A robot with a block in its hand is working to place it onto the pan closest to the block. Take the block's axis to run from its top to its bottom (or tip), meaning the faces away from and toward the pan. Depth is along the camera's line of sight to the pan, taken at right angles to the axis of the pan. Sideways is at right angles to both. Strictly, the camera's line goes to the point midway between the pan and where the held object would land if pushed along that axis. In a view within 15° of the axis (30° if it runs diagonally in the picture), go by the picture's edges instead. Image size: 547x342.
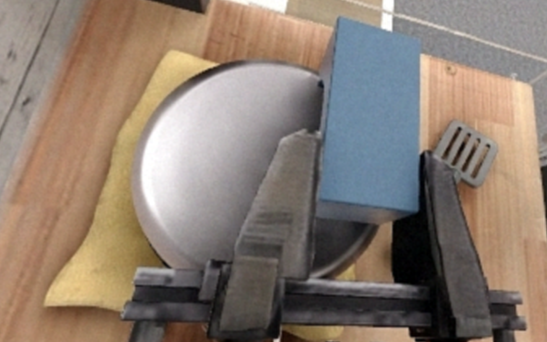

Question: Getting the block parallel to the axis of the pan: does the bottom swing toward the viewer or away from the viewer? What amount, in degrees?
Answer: away, 1°

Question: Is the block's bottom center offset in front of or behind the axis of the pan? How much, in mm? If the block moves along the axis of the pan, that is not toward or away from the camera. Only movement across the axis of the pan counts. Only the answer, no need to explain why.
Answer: behind, 22 mm

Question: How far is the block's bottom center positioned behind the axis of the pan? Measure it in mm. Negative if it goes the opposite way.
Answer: 22

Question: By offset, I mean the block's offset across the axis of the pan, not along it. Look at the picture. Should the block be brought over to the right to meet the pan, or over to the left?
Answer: left

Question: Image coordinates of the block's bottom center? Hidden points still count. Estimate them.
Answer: [349, 141]

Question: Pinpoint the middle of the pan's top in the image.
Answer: [277, 164]

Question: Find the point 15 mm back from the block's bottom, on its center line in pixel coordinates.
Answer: [361, 126]

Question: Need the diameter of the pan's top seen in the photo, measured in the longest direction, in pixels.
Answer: 253 px

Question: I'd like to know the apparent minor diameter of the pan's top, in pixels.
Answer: 232 px

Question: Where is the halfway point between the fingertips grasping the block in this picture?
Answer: [364, 155]

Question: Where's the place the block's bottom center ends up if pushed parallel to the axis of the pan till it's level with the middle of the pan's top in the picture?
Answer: [348, 142]

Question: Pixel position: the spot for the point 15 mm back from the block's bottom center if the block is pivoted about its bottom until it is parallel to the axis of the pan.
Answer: [361, 126]
